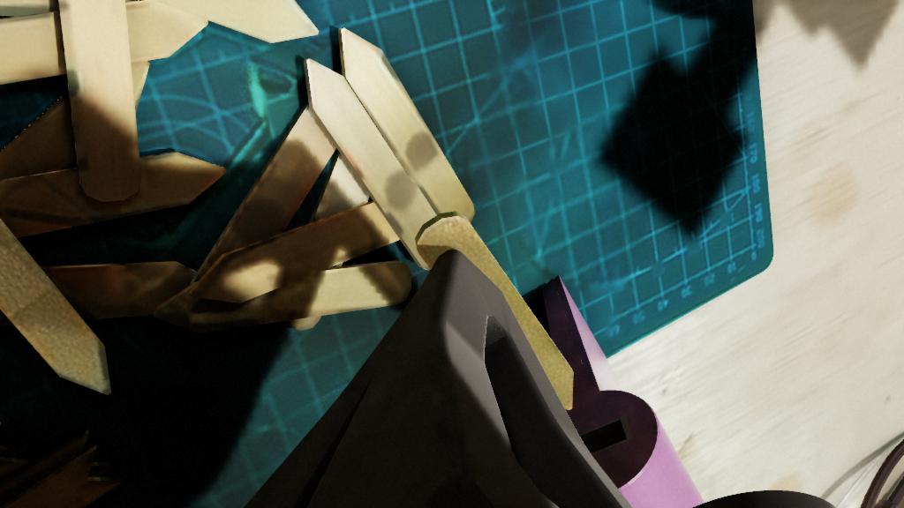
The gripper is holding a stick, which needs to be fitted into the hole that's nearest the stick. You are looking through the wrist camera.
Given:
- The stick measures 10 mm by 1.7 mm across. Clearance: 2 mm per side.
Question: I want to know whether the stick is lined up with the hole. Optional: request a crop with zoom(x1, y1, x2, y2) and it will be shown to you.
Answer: zoom(520, 330, 650, 460)
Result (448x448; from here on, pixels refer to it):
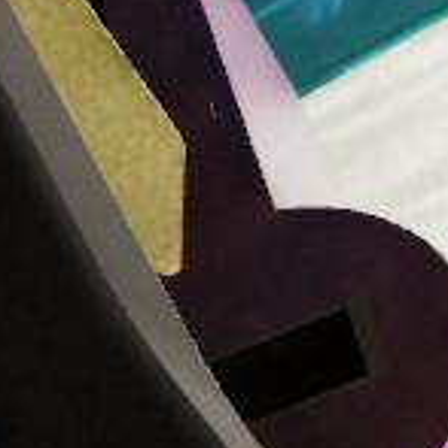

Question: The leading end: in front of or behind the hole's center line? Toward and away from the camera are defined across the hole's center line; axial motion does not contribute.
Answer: behind

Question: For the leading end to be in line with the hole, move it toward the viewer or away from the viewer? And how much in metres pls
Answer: toward, 0.0021 m

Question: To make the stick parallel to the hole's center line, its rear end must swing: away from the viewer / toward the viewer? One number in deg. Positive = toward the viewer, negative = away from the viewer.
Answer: -7

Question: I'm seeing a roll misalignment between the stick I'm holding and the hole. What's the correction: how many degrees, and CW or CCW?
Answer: 11° CW

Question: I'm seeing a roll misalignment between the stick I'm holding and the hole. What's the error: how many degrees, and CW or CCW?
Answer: 11° CCW
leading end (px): [169, 263]
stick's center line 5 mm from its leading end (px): [135, 218]
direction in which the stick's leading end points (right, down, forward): [0.49, 0.66, 0.57]
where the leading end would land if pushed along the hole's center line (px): [234, 365]
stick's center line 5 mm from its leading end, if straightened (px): [135, 210]
